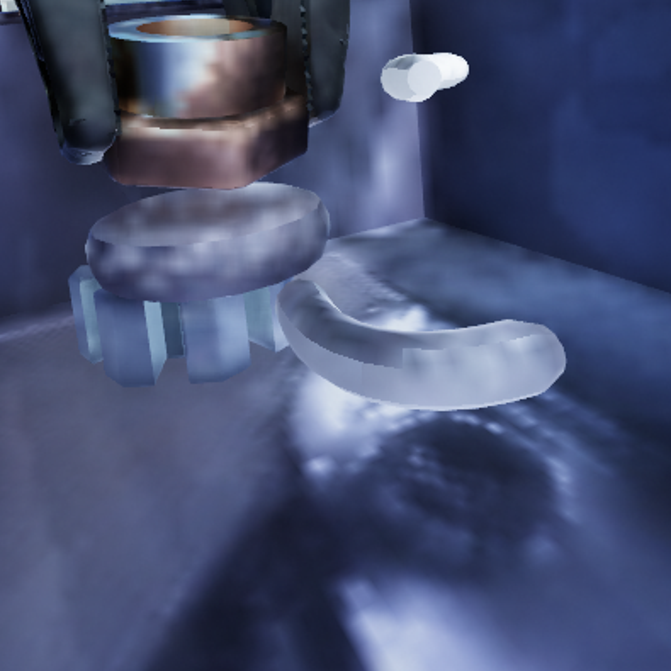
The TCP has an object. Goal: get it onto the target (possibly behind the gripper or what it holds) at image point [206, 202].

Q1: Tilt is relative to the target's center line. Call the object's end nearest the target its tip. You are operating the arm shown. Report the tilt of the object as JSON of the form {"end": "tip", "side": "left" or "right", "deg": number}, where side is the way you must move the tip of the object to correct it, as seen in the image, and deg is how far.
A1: {"end": "tip", "side": "right", "deg": 4}

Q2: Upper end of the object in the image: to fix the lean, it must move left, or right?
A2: left

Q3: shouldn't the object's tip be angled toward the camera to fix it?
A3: yes

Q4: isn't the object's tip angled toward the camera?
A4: no
